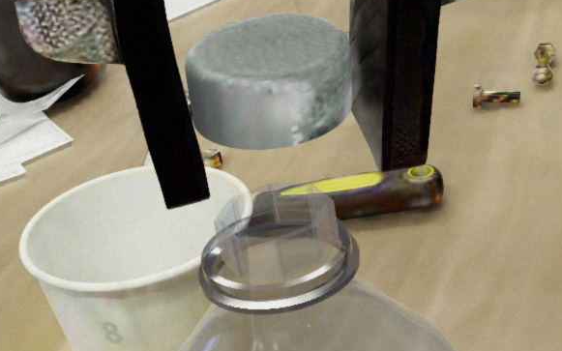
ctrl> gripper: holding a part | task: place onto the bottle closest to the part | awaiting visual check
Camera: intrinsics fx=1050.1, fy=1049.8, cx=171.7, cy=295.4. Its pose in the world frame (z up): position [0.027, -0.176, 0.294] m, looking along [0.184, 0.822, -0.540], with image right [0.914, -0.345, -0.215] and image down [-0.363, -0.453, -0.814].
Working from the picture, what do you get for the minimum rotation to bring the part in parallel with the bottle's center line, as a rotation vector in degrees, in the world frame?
[-4, -1, 0]
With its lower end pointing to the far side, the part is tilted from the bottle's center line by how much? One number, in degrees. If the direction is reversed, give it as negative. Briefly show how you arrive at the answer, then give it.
Lower end at (271, 108)
10 mm back along its center line: (264, 51)
If it were straight, that would be at (261, 50)
The difference has a component of 1.5 px to the near side
At about 2.34 px/mm, that's 1.5 / 2.34 = 0.6 mm
Its top leans asin(0.6 / 10) = 3° that way, so its lower end points to the far side
So: 3
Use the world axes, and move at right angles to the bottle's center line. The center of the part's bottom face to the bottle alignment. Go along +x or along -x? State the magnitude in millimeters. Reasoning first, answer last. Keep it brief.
Move right ≈ -3.0 mm, along [0.94, -0.35, 0.00]
Move to the far side ≈ 5.8 mm, along [0.35, 0.94, 0.00]
x: -3.0 × 0.94 + 5.8 × 0.35 = -0.8 mm
So: -x, 0.8 mm
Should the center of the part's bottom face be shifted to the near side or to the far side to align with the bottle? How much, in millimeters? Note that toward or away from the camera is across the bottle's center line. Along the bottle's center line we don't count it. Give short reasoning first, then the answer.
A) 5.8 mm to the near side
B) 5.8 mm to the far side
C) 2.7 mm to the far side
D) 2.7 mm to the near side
Lower end at (271, 108), bottle at (272, 211)
Gap along the axis ≈ 21.9 mm
Pushed straight on, it lands at (292, 224)
Its miss has a component of 16.6 px to the near side
Scale that way ≈ 2.85 px/mm
Offset = 16.6 / 2.85 = 5.8 mm
So: B
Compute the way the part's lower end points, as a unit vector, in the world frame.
[-0.02, 0.07, -1.00]
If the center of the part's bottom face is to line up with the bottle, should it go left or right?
Left
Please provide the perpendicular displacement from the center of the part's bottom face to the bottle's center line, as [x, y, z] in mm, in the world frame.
[-0.7, 6.5, 0.0]
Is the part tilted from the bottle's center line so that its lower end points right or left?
Left
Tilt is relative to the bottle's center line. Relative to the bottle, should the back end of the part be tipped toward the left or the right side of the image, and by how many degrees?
Toward the left side, 3 degrees
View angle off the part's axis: 62 degrees
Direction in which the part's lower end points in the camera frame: [0.17, 0.78, 0.60]
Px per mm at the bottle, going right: 5.7
